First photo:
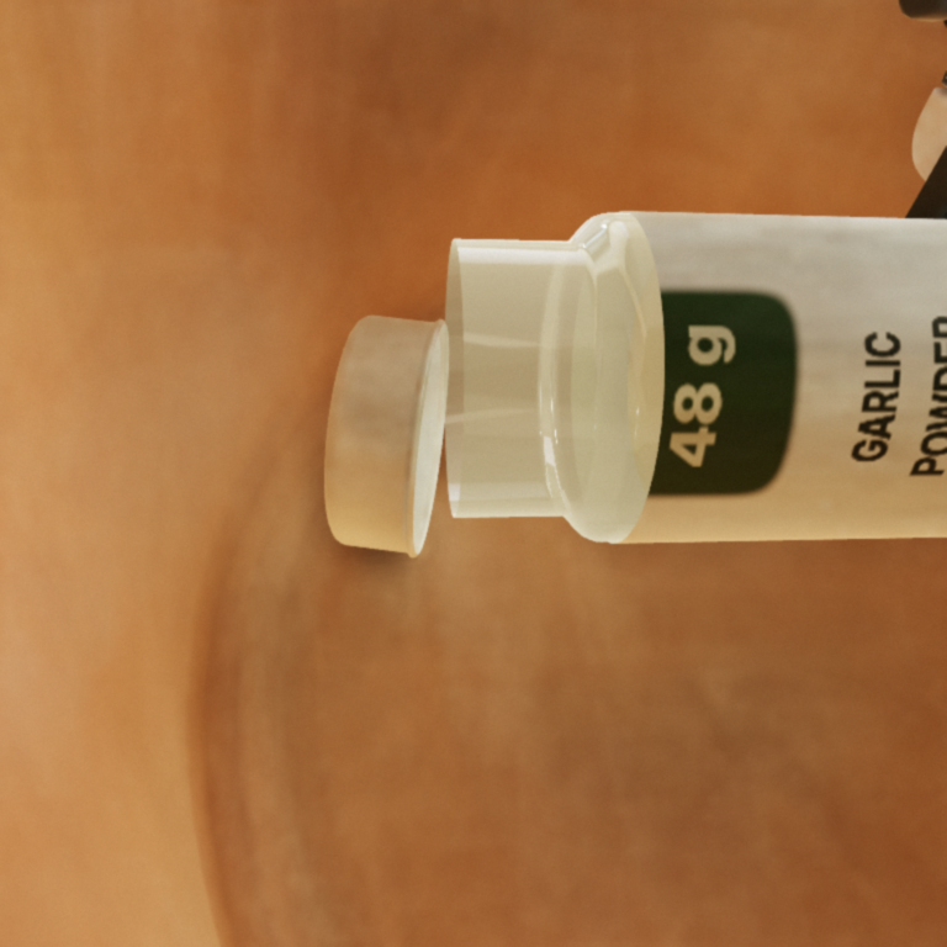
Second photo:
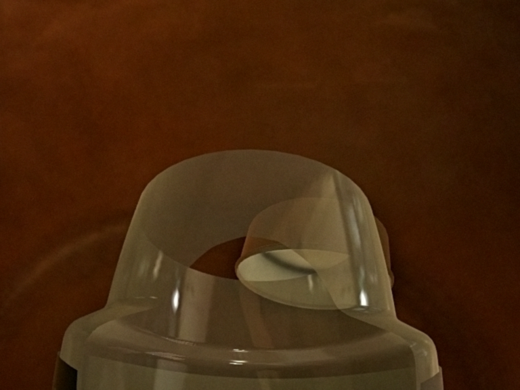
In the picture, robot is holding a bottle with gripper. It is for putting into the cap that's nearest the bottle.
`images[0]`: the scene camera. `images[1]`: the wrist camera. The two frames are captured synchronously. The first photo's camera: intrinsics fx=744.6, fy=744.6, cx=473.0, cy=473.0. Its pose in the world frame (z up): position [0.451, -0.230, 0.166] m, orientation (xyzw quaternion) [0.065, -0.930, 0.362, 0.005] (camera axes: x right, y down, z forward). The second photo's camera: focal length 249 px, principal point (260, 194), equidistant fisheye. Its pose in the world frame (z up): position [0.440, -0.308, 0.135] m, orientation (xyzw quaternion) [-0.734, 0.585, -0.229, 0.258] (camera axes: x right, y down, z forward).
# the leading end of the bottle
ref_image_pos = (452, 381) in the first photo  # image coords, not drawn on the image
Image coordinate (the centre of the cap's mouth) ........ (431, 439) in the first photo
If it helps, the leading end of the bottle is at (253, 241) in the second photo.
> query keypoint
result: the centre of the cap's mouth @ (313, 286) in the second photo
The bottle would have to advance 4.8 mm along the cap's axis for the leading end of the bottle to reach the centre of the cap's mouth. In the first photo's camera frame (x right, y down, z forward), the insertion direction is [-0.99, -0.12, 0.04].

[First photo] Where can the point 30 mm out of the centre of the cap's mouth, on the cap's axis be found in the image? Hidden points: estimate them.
(606, 460)

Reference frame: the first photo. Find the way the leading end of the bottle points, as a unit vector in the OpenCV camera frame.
[-1.00, 0.01, -0.10]

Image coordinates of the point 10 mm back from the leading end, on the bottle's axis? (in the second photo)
(251, 304)

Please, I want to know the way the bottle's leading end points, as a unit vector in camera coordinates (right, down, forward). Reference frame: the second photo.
[0.02, -0.77, 0.64]

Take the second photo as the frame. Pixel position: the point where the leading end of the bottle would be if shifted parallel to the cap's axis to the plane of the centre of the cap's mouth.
(260, 216)

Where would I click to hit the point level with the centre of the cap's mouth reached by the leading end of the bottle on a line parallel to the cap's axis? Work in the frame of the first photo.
(416, 377)

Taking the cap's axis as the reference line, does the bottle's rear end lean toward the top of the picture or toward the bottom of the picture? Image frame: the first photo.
up

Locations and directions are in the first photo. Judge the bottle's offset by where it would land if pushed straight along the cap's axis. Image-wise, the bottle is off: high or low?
High

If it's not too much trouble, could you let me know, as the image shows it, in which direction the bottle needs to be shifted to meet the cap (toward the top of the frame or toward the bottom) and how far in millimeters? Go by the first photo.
Toward the bottom of the frame, 9.0 mm

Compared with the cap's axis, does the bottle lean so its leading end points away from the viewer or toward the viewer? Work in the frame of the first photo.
toward

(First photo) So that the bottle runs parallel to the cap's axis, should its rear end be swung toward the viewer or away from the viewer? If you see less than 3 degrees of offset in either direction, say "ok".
toward

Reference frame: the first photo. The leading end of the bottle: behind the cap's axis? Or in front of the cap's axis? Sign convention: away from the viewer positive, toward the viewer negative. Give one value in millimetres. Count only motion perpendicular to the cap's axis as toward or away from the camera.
-28.5

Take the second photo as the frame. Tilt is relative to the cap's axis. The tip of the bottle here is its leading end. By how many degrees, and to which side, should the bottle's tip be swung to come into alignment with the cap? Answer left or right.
11 degrees, right
